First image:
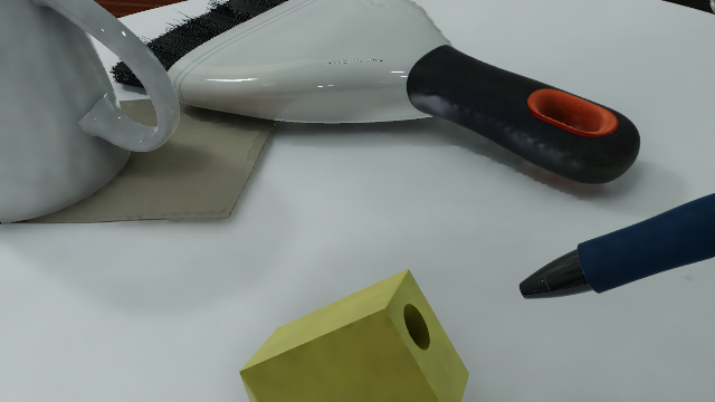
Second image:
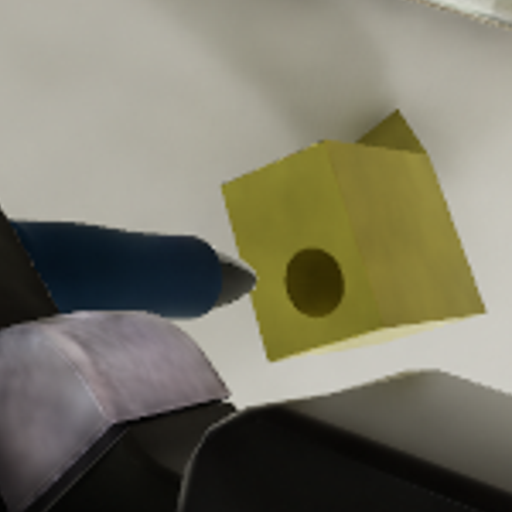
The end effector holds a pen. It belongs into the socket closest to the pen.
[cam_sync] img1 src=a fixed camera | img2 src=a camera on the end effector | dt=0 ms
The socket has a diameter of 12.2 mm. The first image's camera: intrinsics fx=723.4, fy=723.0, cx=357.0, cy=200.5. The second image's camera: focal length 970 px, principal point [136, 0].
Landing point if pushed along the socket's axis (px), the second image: [342, 274]
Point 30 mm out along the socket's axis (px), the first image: [526, 281]
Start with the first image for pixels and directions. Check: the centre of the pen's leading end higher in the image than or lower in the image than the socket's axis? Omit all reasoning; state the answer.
Lower
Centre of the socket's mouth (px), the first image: [416, 326]
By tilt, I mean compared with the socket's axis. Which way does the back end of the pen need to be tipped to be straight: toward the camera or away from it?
The back end needs to be tipped away from the camera.
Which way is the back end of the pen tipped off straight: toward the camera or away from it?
The back end is tipped toward the camera.
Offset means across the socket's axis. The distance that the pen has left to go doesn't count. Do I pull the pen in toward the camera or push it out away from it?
Push it out away from the camera, 5.7 mm.
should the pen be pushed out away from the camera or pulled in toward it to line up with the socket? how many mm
pushed out away from the camera, 5.7 mm
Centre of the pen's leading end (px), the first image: [522, 291]
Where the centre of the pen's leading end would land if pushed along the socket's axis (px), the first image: [411, 336]
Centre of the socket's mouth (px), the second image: [313, 282]
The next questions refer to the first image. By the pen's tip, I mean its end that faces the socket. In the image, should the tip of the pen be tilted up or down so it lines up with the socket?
down
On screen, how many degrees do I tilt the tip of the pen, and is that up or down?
3°, down
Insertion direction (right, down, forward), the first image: [-0.82, 0.42, 0.40]
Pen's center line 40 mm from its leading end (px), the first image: [704, 228]
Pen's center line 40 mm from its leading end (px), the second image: [76, 272]
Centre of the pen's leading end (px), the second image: [246, 279]
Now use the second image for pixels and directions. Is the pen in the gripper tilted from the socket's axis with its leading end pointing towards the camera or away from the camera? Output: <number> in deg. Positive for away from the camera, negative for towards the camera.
+3
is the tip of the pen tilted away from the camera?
yes
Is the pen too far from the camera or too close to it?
Too close to the camera, by 5.9 mm.
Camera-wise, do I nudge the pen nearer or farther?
farther
